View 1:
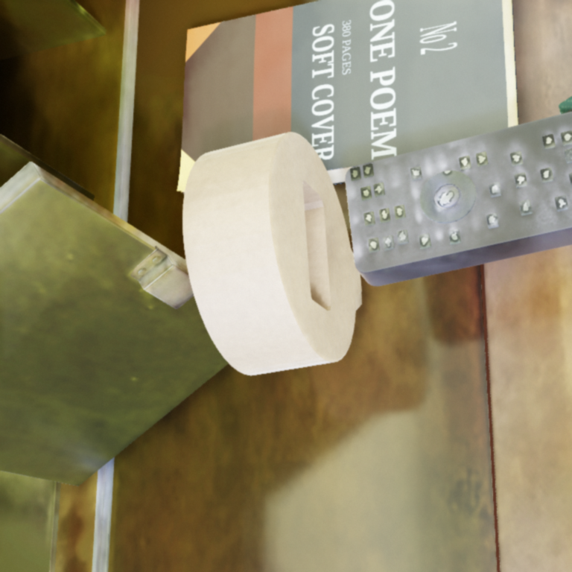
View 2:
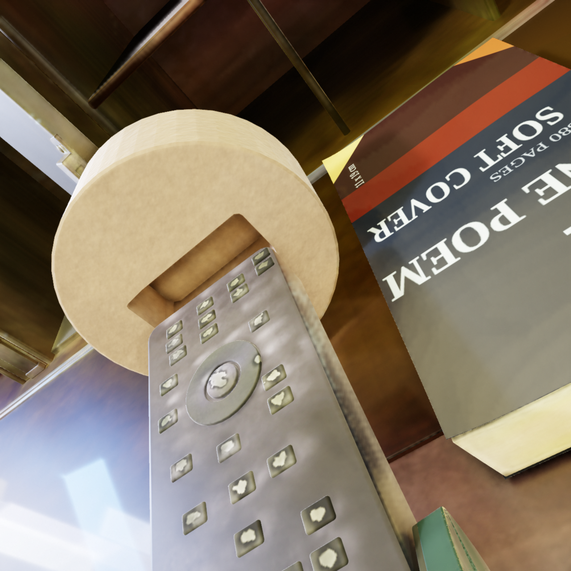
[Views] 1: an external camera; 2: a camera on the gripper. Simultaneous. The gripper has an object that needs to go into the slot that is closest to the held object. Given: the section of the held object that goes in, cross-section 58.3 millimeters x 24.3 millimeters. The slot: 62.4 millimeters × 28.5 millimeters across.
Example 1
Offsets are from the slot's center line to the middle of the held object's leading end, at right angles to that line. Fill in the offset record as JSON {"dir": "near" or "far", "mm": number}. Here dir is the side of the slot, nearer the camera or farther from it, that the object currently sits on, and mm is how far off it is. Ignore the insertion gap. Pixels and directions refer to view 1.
{"dir": "far", "mm": 6.0}
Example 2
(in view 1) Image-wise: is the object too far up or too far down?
Too far up
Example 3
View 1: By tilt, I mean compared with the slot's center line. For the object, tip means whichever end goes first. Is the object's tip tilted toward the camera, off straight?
Yes.
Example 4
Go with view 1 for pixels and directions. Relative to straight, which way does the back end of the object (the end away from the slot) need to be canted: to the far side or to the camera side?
Camera side
